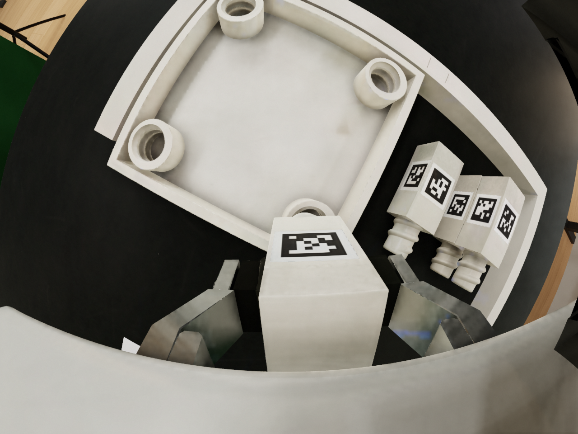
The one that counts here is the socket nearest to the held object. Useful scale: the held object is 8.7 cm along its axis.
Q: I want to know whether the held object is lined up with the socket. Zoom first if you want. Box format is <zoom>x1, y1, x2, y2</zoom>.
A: <zoom>220, 180, 370, 330</zoom>
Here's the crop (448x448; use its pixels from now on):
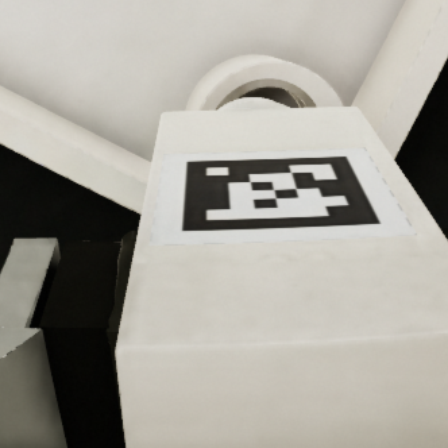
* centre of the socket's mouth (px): (268, 138)
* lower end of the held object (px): (251, 146)
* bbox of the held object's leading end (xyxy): [198, 95, 304, 195]
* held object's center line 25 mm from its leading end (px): (261, 198)
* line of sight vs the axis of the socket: 14 degrees
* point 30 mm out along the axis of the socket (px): (301, 169)
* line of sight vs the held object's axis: 19 degrees
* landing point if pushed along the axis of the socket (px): (246, 140)
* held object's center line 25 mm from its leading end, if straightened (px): (276, 174)

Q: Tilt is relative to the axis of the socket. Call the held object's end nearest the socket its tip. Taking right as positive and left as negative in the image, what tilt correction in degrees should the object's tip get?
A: -5°

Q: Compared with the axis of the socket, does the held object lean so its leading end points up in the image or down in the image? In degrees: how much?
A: 9 degrees up

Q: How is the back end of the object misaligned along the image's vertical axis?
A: Tilted down

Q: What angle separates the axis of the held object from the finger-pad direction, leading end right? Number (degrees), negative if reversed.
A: -1

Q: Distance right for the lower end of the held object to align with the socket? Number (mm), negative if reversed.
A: 4.4

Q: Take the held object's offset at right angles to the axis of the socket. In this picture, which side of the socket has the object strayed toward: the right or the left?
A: It has strayed toward the left.
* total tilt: 10 degrees
